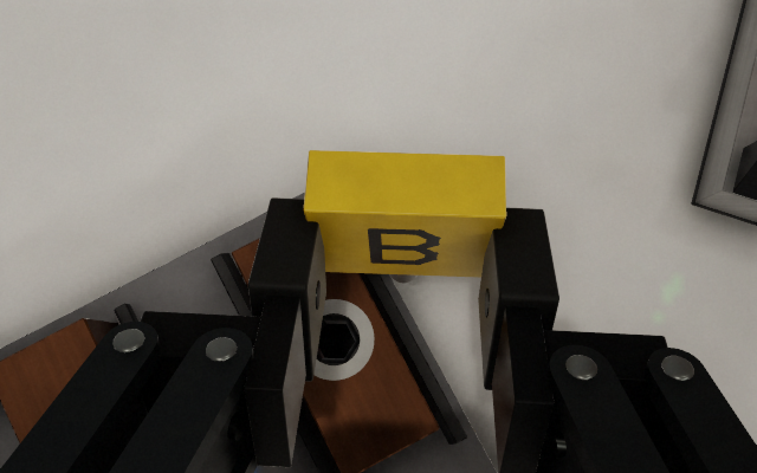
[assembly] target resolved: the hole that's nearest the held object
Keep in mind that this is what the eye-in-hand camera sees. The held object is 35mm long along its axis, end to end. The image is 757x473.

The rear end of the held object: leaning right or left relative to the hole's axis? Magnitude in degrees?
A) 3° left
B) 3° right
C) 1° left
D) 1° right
A
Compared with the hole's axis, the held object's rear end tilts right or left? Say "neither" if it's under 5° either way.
neither
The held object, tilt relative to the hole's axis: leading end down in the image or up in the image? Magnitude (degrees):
13° down
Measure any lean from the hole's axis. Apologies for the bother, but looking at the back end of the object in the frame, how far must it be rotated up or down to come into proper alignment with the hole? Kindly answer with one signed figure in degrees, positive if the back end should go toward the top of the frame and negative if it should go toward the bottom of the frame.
-13°
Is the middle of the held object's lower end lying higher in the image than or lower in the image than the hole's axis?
higher
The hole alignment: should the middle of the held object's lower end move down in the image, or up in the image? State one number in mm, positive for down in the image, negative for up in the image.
11.7
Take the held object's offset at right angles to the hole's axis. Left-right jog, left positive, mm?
11.9 mm
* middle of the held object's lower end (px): [403, 271]
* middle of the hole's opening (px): [334, 339]
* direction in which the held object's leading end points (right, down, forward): [0.02, 0.37, 0.93]
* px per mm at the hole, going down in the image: 5.8
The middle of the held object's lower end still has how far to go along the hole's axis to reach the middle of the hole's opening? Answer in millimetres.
Hard to tell from nearly end-on: roughly 0 to 13 mm. A look from the side would help.
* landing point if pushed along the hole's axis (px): [402, 273]
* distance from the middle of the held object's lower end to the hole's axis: 16.7 mm
